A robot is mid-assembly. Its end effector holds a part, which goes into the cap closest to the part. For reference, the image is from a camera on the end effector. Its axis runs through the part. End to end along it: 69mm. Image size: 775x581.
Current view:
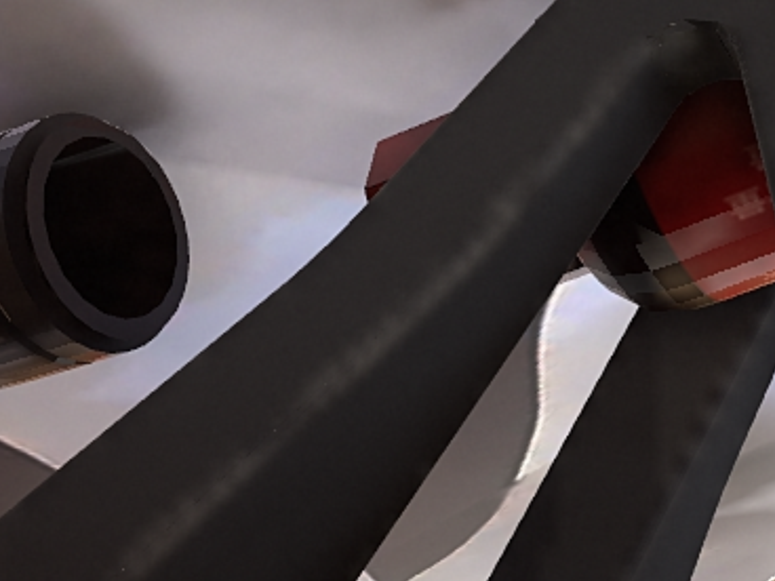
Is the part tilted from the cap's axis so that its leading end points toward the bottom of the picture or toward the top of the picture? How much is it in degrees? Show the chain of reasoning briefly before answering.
Leading end at (420, 232)
20 mm back along its center line: (657, 138)
If it were straight, that would be at (665, 158)
The difference has a component of 21.8 px toward the top of the picture
At about 13.58 px/mm, that's 21.8 / 13.58 = 1.6 mm
Its rear end leans asin(1.6 / 20) = 5° that way, so its leading end points toward the bottom of the picture
=> down, 5 degrees
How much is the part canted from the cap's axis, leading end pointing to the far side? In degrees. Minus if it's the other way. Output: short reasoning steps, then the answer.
If it were straight, the part would be seen about 67° from end-on
It's seen about 65° from end-on
Its rear end leans 67 - 65 = 2° to the near side, so its leading end points to the far side
=> 2
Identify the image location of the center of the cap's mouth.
(114, 226)
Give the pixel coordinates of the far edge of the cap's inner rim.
(171, 212)
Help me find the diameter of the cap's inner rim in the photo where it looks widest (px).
188 px
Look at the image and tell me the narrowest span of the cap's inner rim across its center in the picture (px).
124 px
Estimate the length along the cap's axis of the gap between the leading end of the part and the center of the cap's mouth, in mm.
24.3 mm
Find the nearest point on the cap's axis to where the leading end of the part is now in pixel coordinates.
(389, 139)
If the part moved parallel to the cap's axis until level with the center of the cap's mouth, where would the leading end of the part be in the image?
(145, 315)
